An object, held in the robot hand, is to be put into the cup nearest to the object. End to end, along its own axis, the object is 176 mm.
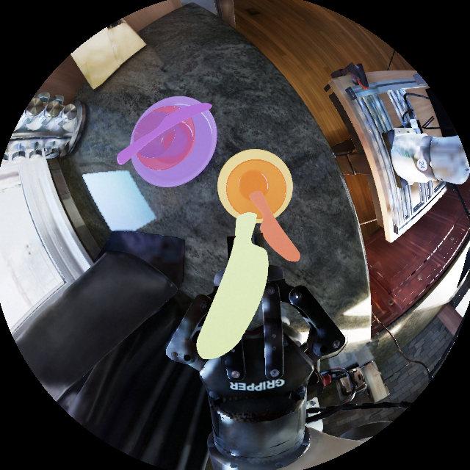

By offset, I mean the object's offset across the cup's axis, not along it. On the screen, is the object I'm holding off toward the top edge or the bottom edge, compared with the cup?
bottom

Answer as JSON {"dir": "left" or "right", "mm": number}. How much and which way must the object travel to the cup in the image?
{"dir": "right", "mm": 11.0}

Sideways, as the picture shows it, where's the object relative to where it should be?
Too far left

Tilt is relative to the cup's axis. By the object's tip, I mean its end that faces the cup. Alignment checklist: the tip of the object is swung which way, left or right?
right

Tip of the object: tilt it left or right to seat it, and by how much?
Left by 4°
